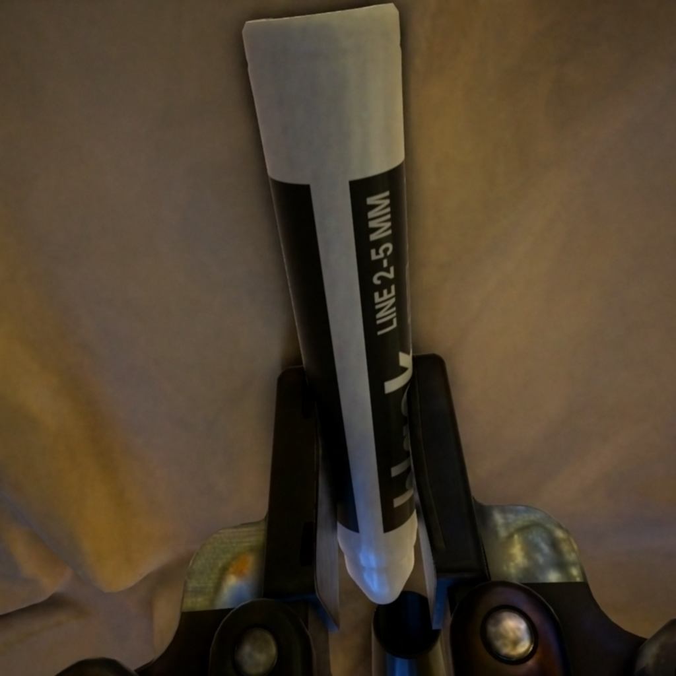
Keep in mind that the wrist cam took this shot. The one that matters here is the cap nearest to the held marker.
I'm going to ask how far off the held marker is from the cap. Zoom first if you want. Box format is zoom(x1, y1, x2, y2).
zoom(240, 396, 520, 676)
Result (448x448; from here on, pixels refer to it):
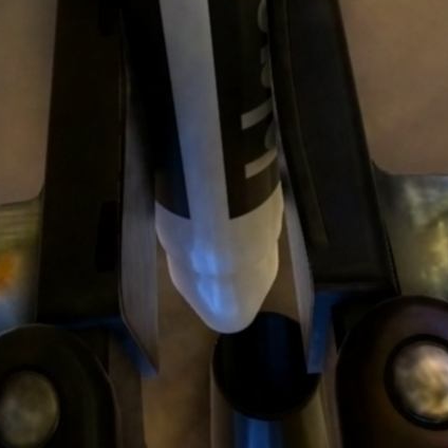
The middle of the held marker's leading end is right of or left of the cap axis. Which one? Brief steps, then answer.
Leading end at (228, 305), cap at (266, 361)
Gap along the axis ≈ 11.0 mm
Pushed straight in, it lands at (233, 351)
Its miss has a component of 31.8 px left
Scale that way ≈ 7.01 px/mm
Offset = 31.8 / 7.01 = 4.5 mm
Answer: Left
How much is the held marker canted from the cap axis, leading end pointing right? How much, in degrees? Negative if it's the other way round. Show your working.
Leading end at (228, 305)
50 mm back along its center line: (197, 25)
If it were straight, that would be at (194, 22)
The difference has a component of 2.3 px right
At about 9.32 px/mm, that's 2.3 / 9.32 = 0.2 mm
Its tail end leans asin(0.2 / 50) = 0° that way
Answer: 0
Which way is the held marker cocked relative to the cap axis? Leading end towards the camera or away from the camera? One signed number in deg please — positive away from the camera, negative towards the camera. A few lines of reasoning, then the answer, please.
If it were straight, the held marker would be seen about 34° from end-on
It's seen about 33° from end-on
Its tail end leans 34 - 33 = 1° towards the camera, so its leading end points away from the camera
Answer: +1
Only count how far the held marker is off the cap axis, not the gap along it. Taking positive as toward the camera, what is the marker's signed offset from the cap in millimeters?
-1.7 mm
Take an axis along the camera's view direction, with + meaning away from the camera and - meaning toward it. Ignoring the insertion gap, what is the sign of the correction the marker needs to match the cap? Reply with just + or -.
-
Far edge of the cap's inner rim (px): (260, 313)
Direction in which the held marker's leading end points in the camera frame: [0.11, 0.84, 0.53]
